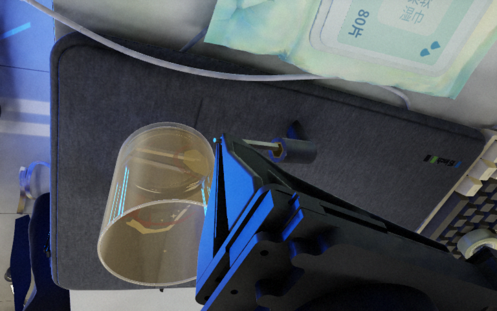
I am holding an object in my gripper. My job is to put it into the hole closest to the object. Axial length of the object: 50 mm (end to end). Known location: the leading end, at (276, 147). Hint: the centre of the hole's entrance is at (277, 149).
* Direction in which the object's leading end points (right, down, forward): [0.76, 0.06, 0.65]
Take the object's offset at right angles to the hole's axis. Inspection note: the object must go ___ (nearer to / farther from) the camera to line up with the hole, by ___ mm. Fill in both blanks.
Farther from, 1.6 mm
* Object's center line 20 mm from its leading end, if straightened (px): (253, 145)
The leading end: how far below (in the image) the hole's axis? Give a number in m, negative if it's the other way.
-0.0018
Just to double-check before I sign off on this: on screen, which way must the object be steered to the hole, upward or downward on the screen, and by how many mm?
Downward, 1.8 mm
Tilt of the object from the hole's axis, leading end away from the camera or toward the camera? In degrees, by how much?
1 deg toward
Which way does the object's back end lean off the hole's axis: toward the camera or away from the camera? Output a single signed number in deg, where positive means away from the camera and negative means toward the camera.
1
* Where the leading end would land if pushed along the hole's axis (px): (279, 147)
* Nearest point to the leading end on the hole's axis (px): (274, 149)
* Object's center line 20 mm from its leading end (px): (253, 144)
